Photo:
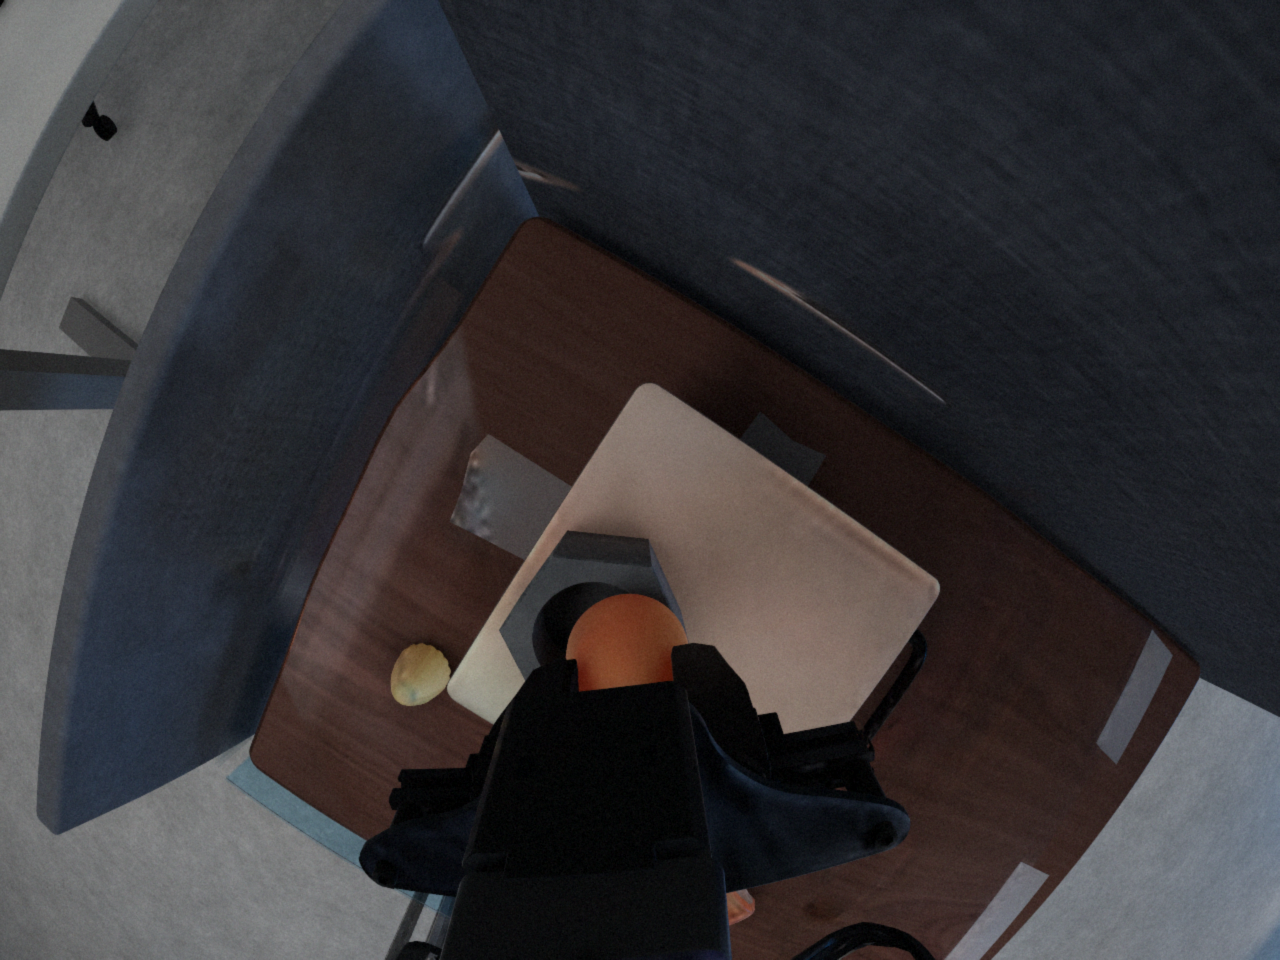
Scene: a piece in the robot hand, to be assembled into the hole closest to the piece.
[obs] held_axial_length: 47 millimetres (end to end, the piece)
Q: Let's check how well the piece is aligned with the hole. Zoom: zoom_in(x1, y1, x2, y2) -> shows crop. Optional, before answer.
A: zoom_in(490, 460, 780, 750)
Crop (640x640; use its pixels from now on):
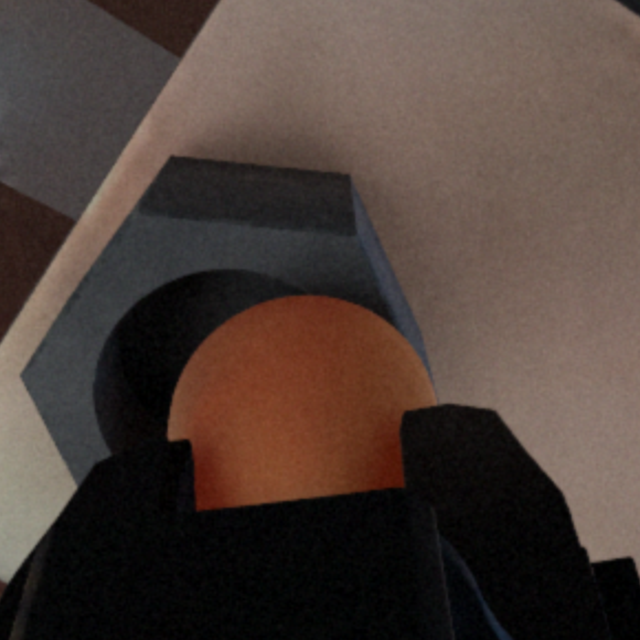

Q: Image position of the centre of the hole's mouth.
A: [230, 401]

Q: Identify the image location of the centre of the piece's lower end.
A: [307, 422]

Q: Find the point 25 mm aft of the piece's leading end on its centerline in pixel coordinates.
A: [306, 493]

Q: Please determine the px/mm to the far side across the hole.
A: 6.8

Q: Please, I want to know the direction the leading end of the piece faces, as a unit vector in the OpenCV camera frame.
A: [-0.01, -0.09, 1.00]

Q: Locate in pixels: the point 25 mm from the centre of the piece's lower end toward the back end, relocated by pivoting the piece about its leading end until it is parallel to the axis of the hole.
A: [306, 494]

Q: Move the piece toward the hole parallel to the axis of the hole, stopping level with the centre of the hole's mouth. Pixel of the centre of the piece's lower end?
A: [307, 418]

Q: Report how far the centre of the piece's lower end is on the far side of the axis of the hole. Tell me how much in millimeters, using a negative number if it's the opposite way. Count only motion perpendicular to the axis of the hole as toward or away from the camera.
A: 1.3

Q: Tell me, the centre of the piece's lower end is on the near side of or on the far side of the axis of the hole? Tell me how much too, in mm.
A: Far side, 1.3 mm

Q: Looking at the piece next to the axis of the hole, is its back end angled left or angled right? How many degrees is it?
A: 0°
